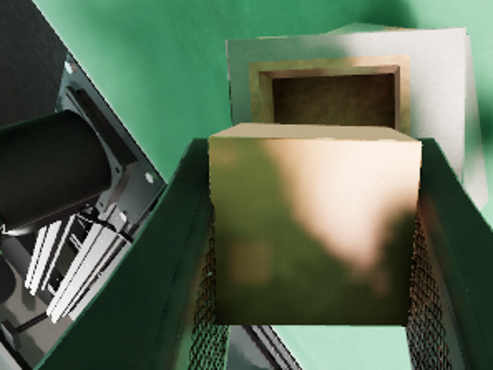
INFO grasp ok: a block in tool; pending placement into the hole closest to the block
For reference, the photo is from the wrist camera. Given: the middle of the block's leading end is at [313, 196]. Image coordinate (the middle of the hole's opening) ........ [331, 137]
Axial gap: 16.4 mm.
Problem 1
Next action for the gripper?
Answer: Tilt the block's tail end 5.5° left and 3.7° up in the image, pivoting on its leading end. Roll it 4.0° counterclockwise, as seen from its tail end. Move the block 2.6 mm right and 11.8 mm up in the image. Then push it straight in.
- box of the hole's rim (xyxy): [257, 64, 401, 205]
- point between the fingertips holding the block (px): [313, 175]
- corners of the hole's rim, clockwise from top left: [257, 71], [400, 64], [401, 201], [266, 205]
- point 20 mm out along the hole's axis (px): [324, 140]
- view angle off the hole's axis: 3.7°
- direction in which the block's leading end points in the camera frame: [-0.04, -0.25, 0.97]
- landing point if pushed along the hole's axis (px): [320, 186]
